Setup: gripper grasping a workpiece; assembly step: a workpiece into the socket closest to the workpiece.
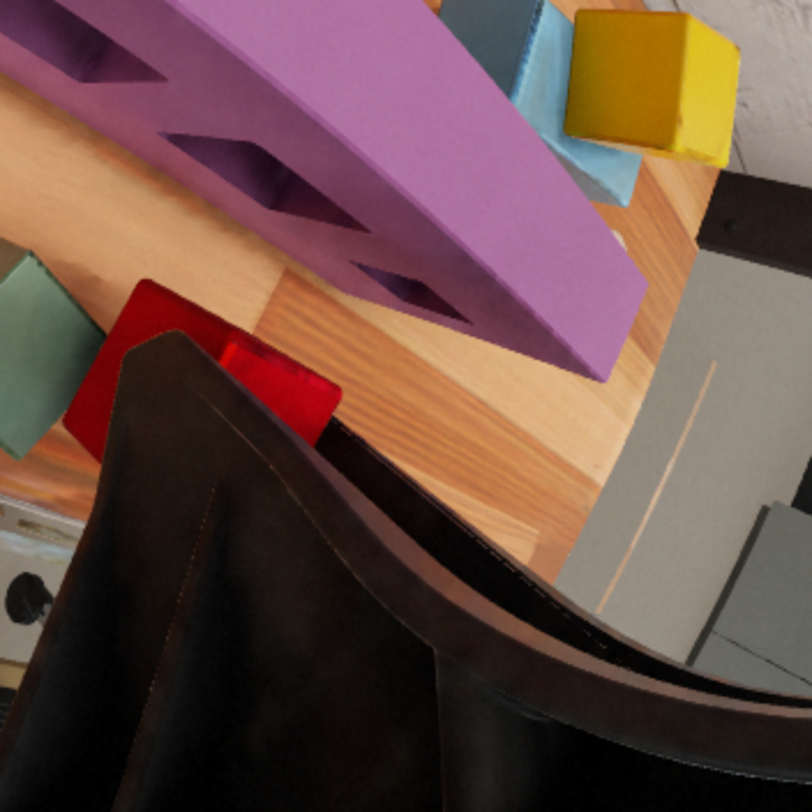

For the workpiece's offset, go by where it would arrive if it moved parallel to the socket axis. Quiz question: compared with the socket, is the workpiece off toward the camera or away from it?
Toward it

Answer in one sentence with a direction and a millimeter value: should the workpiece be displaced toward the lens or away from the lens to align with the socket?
It should be displaced 6.0 mm away from the lens.

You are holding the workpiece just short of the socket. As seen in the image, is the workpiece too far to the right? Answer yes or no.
Yes

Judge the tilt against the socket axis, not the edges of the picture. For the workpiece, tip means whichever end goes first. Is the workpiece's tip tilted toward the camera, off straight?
Yes.

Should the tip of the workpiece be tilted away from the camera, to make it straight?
Yes

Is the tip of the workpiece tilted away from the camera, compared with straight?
No

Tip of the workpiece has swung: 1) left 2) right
2
